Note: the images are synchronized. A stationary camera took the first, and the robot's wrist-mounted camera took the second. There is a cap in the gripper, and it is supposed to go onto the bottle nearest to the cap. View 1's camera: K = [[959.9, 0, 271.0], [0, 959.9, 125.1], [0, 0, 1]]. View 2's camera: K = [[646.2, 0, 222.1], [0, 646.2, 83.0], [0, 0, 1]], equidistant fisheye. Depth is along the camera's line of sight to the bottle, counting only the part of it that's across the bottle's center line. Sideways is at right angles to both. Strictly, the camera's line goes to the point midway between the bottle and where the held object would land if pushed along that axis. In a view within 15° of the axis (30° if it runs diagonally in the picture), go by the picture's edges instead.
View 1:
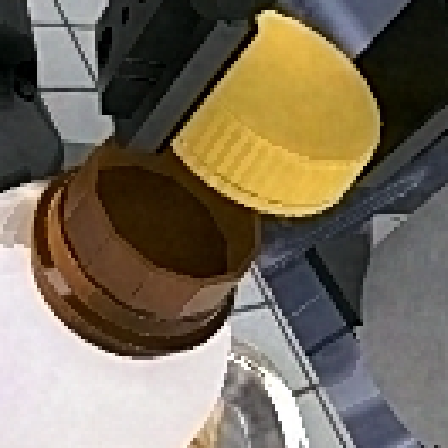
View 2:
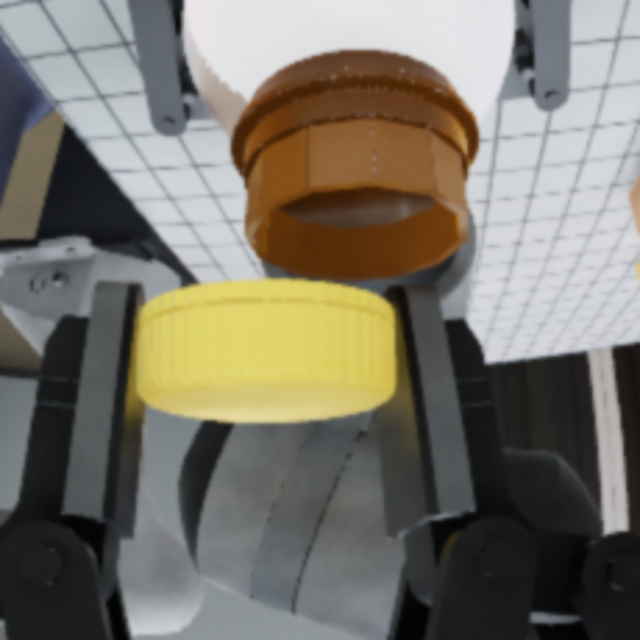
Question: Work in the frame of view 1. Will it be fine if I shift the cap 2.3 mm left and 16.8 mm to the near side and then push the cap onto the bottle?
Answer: No. Tilt the cap's back end 4 deg right, pivoting on its leading end. Then make that move, and slide it straight on.
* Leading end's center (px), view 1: [253, 129]
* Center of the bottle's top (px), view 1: [178, 201]
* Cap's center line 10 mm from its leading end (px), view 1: [279, 91]
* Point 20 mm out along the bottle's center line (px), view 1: [237, 128]
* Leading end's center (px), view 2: [266, 321]
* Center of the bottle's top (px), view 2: [358, 239]
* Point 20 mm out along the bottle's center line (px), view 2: [359, 369]
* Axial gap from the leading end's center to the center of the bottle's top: 9.8 mm
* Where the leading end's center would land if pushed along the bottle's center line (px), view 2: [269, 264]
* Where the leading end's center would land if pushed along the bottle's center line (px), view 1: [226, 162]
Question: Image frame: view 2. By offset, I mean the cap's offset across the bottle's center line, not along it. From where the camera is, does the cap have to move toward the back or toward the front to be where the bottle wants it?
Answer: front
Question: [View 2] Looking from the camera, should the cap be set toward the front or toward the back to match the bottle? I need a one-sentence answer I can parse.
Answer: It should be set toward the front.
